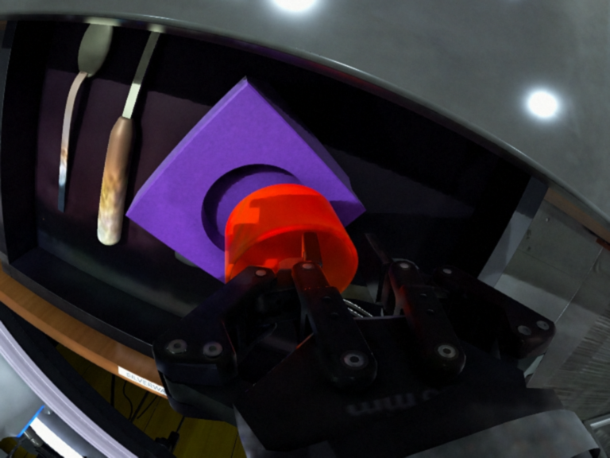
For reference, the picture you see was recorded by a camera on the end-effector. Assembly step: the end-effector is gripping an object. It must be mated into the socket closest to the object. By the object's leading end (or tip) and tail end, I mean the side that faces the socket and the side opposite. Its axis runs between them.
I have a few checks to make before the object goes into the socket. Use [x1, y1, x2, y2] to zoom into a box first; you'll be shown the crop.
[100, 70, 370, 340]
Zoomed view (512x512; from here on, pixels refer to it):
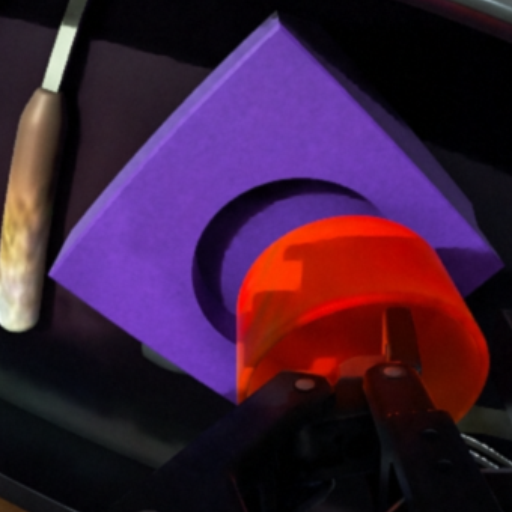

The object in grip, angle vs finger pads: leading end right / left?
Left

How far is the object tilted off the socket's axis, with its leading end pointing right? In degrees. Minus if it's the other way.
-1

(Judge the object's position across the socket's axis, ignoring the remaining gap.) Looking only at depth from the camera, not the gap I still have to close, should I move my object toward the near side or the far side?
Toward the near side.

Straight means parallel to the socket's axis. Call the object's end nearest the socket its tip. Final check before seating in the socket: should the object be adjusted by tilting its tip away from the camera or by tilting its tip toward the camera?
It should be adjusted by tilting its tip 7° away from the camera.

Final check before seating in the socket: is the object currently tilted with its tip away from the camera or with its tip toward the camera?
It is tilted with its tip 7° toward the camera.

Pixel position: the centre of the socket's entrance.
(297, 276)

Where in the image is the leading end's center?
(342, 300)

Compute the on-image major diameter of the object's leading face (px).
207 px

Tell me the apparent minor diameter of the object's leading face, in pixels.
154 px

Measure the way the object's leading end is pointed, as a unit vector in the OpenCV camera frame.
[-0.23, -0.65, 0.73]

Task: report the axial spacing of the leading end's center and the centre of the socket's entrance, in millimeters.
10.7 mm

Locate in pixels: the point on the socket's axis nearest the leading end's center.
(300, 297)

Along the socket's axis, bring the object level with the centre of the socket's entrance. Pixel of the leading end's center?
(337, 279)
